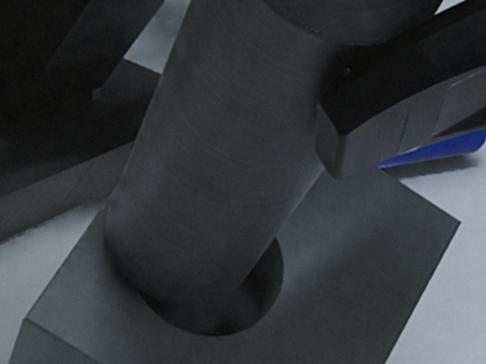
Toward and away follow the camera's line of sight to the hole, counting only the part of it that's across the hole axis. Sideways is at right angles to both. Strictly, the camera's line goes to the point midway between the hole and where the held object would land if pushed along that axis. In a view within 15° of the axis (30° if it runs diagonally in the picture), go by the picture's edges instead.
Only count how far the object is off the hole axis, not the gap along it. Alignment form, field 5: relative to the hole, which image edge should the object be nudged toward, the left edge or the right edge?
Right edge
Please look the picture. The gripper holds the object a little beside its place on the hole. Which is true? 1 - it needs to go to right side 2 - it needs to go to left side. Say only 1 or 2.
1
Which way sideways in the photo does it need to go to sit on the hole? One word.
right
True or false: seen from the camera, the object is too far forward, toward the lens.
False
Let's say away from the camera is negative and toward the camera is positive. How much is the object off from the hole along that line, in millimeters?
-1.4 mm
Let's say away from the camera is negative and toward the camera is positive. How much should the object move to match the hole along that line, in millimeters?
+1.4 mm
